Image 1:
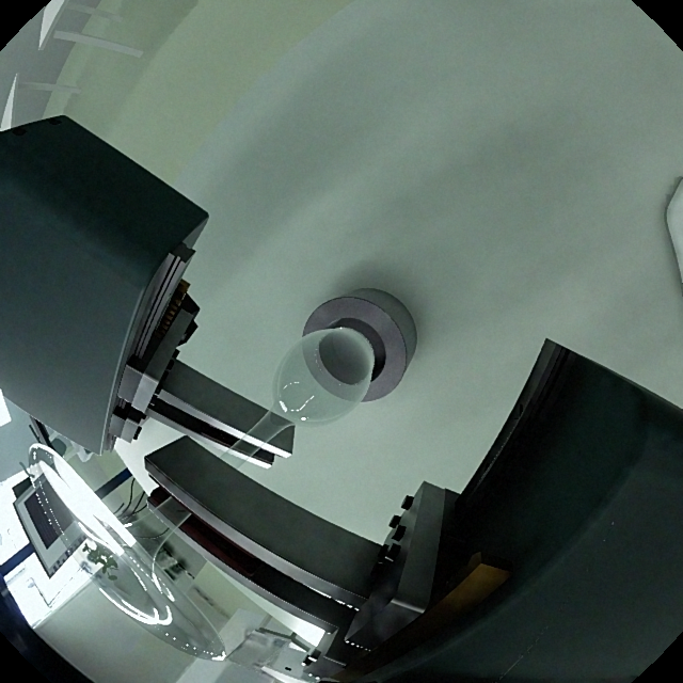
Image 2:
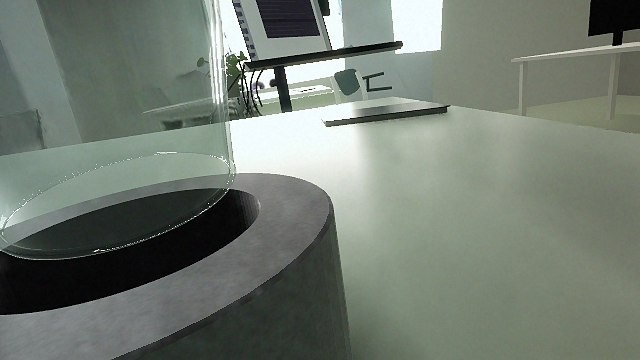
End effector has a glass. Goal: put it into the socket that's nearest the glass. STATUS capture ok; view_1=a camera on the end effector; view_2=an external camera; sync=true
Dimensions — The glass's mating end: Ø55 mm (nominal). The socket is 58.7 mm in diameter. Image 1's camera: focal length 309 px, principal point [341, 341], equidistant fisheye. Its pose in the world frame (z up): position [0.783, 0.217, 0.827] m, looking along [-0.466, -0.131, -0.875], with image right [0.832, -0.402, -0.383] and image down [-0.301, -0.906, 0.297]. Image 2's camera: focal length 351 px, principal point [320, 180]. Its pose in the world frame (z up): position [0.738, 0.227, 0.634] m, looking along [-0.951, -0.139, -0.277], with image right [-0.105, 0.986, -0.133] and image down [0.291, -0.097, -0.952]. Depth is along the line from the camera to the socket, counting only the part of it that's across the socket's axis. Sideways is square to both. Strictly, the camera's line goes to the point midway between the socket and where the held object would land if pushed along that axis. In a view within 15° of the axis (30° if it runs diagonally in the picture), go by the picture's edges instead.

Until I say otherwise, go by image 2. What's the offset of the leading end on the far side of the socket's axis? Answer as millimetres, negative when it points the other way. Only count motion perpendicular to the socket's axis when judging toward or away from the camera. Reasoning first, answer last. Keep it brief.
Image 2: leading end at [129, 192], socket at [132, 230]
Image 1: leading end at [344, 357], socket at [351, 352]
Let g be the gap along the axis, d the offset away from image 2's camera, and s the offset to the right in image 2
s ≈ 1.7 mm
In image 2 it looks 8.5 mm out along the axis: 0.95 g + 0.3 d = 8.5
In image 1 it looks 6.8 mm out along the axis: 0.48 g + 0.84 d + 0.25 s = 6.8
Solving: g = 8.0 mm, d = 3.0 mm
So: 3.0
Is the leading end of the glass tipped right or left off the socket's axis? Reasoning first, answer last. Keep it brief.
Leading end at [129, 192]
30 mm back along its center line: [79, 56]
If it were straight, that would be at [88, 56]
The difference has a component of 8.7 px left
At about 5.8 px/mm, that's 8.7 / 5.8 = 1.5 mm
Its rear end leans asin(1.5 / 30) = 3° that way, so its leading end points right
So: right
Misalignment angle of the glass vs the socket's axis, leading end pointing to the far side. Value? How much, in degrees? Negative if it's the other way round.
10
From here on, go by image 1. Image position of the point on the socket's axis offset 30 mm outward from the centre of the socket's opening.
[336, 366]
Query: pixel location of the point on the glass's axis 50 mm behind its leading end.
[324, 375]
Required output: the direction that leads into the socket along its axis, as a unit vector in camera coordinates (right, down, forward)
[0.38, -0.30, 0.87]
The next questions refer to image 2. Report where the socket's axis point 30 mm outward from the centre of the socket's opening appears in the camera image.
[90, 96]
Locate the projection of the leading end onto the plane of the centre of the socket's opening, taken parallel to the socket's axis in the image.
[139, 224]
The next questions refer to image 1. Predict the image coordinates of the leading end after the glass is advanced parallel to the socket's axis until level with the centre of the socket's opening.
[347, 354]
